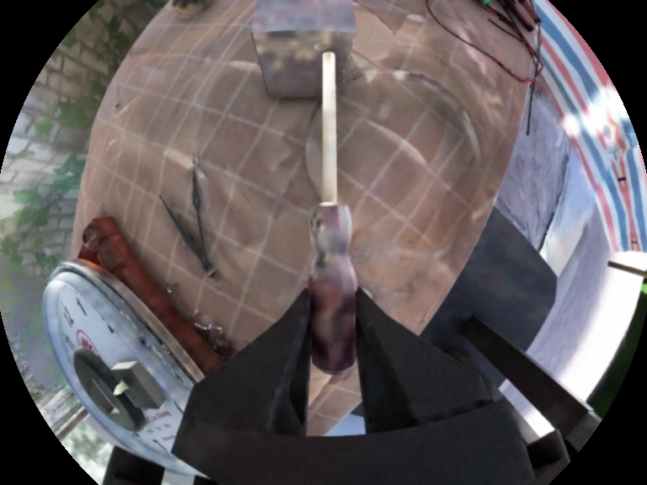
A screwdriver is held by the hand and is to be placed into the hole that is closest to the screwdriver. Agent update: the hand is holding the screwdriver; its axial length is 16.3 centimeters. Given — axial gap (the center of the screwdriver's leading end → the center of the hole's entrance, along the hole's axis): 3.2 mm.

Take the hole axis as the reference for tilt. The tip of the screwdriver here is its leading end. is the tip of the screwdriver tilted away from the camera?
yes
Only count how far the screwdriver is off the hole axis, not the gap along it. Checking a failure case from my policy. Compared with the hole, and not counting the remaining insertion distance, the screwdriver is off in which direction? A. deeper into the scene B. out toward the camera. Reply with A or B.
A
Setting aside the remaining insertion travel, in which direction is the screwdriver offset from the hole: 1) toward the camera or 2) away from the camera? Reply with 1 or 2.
2
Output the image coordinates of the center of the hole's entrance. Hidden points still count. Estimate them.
[321, 47]
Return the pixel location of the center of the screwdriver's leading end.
[328, 55]
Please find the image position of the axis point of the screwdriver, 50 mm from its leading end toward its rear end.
[333, 137]
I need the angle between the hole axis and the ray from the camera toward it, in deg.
49.0°
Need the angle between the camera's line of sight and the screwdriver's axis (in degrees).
49.1°
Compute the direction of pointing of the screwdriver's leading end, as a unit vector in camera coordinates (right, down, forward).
[-0.03, -0.99, -0.11]
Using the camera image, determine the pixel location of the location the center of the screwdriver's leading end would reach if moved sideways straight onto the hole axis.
[321, 51]
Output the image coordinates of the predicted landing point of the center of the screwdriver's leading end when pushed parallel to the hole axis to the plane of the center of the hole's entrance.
[328, 50]
